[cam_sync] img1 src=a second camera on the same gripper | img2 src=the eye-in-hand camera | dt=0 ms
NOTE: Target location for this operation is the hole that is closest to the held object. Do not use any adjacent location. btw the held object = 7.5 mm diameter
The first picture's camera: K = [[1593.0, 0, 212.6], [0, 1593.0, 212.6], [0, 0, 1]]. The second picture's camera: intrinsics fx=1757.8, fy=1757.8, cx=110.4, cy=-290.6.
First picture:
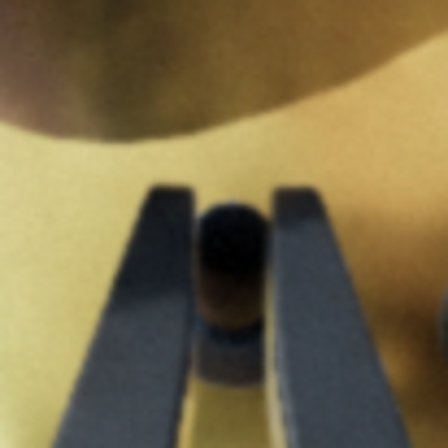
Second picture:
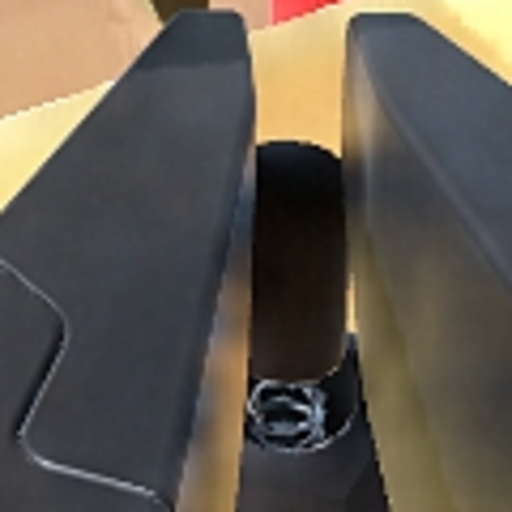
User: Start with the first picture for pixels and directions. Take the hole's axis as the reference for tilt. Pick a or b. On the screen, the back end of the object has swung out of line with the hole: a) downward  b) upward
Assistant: b
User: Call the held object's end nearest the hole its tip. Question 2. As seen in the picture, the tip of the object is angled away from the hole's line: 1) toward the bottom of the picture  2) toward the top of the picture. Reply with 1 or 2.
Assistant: 1
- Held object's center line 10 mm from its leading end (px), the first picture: [232, 250]
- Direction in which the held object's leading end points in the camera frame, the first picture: [0.00, 0.44, 0.90]
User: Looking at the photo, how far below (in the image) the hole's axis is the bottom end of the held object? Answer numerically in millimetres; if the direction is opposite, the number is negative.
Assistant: -0.2
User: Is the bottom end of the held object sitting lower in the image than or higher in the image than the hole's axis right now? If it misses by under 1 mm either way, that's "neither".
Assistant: neither
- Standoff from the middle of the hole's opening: 3.0 mm
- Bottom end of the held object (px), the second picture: [284, 352]
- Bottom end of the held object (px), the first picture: [231, 293]
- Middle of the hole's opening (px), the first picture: [233, 297]
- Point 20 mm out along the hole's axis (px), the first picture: [217, 286]
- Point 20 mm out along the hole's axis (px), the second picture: [277, 163]
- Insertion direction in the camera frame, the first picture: [0.08, 0.10, 0.99]
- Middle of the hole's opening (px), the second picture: [286, 385]
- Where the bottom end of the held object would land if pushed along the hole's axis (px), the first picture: [233, 295]
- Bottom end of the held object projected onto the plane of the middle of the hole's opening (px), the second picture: [285, 382]
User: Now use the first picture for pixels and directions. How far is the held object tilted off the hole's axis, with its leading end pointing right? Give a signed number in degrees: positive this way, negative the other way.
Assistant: -4
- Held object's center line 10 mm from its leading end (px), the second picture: [289, 206]
